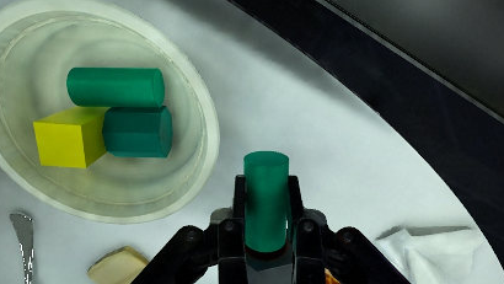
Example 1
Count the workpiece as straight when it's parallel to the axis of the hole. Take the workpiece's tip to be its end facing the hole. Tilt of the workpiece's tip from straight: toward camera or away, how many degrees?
Toward, 9°
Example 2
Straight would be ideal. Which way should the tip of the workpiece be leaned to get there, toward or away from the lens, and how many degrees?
Away from the lens, 9°
